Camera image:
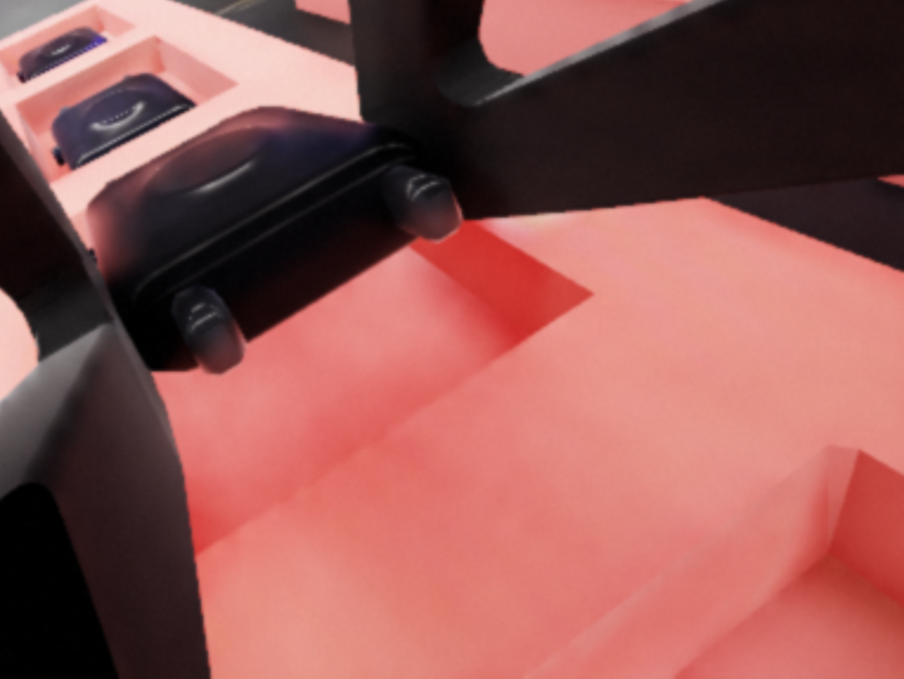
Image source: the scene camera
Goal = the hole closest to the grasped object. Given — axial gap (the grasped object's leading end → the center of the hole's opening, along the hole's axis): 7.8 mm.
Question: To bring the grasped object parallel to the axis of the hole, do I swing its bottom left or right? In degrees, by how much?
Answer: left, 4 degrees
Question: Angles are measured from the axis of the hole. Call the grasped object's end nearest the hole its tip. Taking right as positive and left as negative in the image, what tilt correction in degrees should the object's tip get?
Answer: -4°
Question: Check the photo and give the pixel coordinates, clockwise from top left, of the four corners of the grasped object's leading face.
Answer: (97, 248), (285, 142), (485, 208), (157, 409)
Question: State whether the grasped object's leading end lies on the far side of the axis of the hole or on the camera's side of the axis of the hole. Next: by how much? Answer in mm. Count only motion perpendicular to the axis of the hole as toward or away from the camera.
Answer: camera's side, 6.3 mm
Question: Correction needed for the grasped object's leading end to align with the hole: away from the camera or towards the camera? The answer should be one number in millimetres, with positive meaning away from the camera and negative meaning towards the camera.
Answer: +6.3
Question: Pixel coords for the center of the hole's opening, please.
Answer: (240, 250)
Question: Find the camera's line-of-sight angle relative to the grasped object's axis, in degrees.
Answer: 65 degrees
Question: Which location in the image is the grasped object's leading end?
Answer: (242, 233)
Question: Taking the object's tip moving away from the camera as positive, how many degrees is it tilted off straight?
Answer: -14°
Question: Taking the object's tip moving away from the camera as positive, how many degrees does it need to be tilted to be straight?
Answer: 14°
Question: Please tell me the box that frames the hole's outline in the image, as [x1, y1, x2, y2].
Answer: [51, 106, 603, 585]
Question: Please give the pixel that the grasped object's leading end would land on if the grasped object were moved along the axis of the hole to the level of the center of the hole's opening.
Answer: (260, 278)
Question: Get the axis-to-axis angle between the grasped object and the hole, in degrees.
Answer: 14 degrees
